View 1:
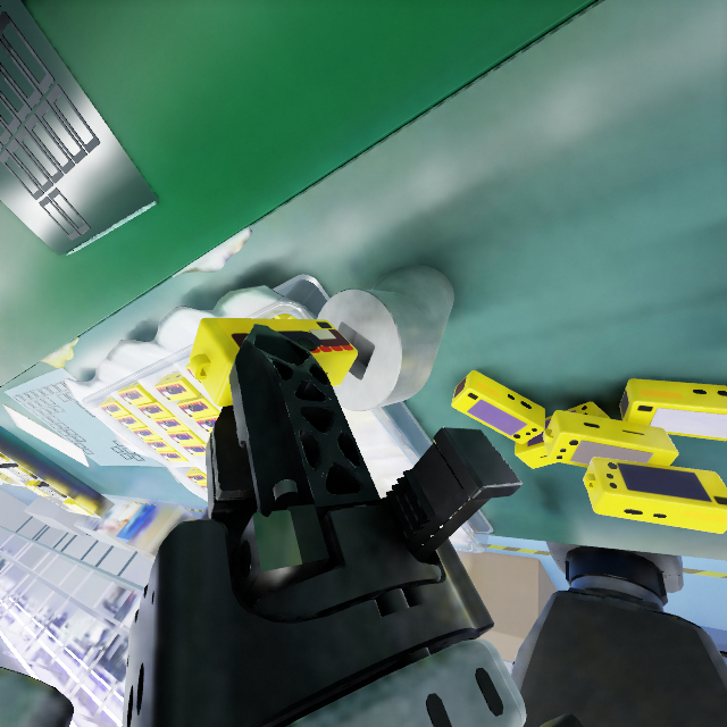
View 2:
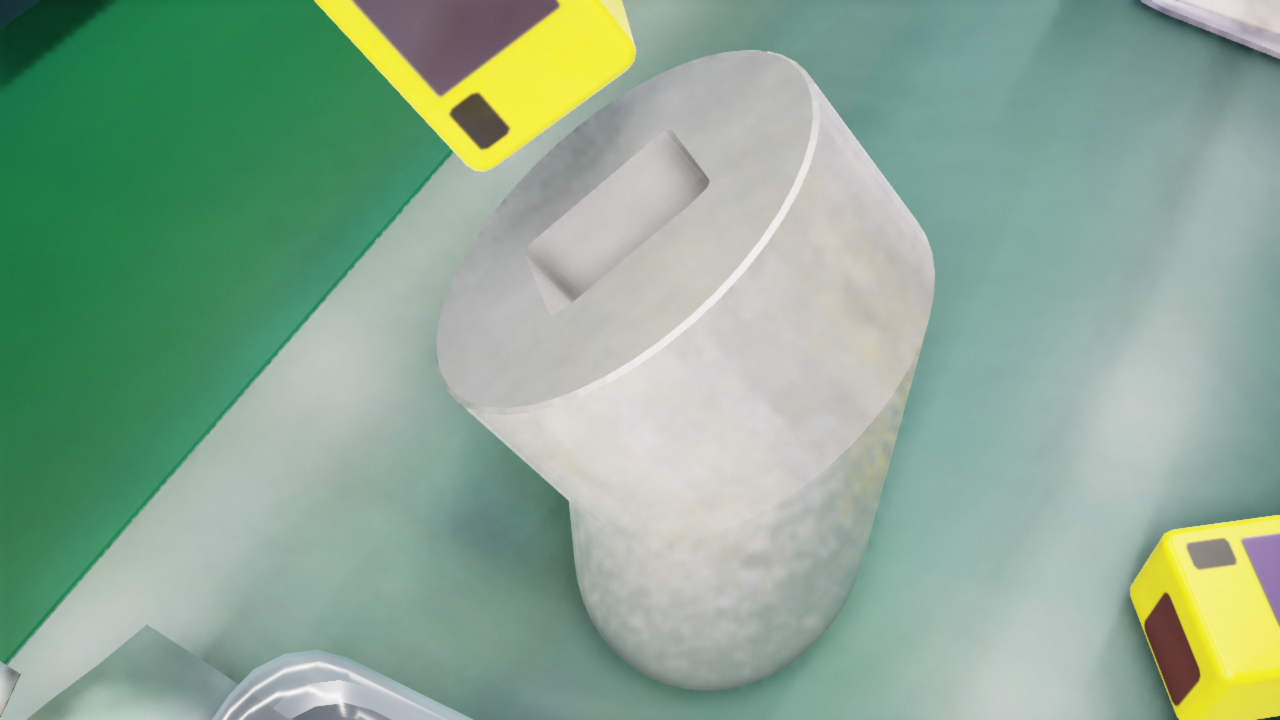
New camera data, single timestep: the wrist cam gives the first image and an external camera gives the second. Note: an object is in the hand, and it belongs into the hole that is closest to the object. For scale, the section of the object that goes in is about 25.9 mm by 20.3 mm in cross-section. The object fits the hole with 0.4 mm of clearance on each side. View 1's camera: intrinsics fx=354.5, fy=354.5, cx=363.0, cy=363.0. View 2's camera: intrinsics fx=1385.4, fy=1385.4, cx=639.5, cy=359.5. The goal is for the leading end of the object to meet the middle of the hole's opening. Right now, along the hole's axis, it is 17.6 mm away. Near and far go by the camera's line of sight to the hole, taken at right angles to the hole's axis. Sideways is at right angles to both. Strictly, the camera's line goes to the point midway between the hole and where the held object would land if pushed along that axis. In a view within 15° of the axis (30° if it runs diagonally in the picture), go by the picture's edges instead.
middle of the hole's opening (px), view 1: (351, 350)
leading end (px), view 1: (334, 352)
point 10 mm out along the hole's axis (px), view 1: (337, 351)
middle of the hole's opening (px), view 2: (612, 219)
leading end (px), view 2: (555, 90)
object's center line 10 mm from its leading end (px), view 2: (506, 31)
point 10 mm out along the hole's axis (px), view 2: (566, 168)
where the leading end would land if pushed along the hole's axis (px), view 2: (637, 182)
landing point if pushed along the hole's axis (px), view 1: (360, 349)

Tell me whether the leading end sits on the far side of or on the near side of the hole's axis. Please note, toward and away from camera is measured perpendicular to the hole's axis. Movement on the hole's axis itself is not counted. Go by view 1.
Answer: near side

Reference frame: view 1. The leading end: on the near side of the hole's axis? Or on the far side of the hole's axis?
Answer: near side

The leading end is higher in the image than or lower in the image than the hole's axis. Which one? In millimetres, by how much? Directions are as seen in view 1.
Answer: 0 mm

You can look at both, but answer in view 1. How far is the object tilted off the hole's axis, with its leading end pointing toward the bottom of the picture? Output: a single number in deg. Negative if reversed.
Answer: 0

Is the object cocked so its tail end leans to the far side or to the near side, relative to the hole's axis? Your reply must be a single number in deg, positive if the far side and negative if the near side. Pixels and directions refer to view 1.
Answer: -1

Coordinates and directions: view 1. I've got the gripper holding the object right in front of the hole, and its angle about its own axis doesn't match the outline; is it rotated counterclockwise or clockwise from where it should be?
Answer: It's rotated 9° clockwise from where it should be.

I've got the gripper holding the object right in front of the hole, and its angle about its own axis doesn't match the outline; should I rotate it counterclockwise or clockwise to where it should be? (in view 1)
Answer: Rotate it 9° counterclockwise.
